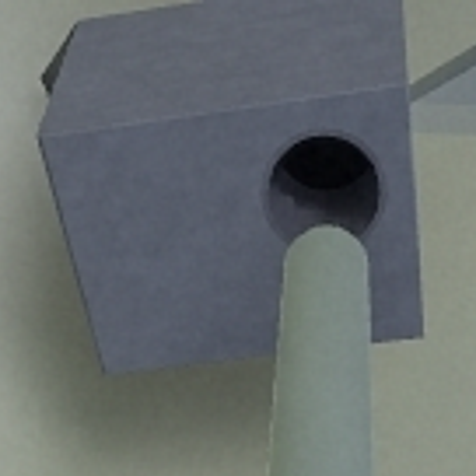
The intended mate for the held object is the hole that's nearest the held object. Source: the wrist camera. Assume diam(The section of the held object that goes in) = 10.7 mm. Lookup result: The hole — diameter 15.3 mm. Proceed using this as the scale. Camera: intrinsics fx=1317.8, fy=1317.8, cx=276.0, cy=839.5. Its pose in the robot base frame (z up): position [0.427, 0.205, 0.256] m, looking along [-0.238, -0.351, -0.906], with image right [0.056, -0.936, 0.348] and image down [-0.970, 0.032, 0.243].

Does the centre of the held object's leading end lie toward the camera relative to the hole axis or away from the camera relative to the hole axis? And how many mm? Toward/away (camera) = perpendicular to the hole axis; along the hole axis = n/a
toward, 5.7 mm
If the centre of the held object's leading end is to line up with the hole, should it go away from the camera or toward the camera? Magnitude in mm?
away, 5.7 mm
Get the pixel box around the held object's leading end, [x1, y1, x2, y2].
[287, 218, 365, 284]
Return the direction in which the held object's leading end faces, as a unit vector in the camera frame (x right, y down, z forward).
[0.04, -0.89, 0.45]
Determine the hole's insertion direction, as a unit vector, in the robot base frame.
[0.60, -0.29, -0.75]
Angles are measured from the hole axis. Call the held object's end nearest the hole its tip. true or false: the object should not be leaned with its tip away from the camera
false
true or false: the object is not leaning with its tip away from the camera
true
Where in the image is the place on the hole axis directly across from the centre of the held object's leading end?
[319, 297]
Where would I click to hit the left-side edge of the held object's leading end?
[287, 251]
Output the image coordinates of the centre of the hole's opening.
[323, 194]
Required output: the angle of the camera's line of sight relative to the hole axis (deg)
25°
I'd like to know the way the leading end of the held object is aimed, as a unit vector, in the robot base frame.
[0.76, -0.22, -0.61]
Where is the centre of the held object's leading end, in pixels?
[326, 252]
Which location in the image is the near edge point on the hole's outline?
[326, 135]
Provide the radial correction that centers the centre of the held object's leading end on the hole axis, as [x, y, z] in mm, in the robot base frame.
[-4.6, -0.7, -3.4]
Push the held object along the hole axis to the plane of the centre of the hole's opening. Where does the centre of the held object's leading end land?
[330, 151]
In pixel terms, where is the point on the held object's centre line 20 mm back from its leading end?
[322, 374]
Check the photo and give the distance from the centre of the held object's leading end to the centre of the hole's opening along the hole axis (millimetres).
27.5 mm
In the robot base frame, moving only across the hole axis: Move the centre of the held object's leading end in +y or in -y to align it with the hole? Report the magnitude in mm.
-y, 0.7 mm
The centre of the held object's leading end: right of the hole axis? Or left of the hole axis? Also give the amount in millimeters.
right, 0.7 mm
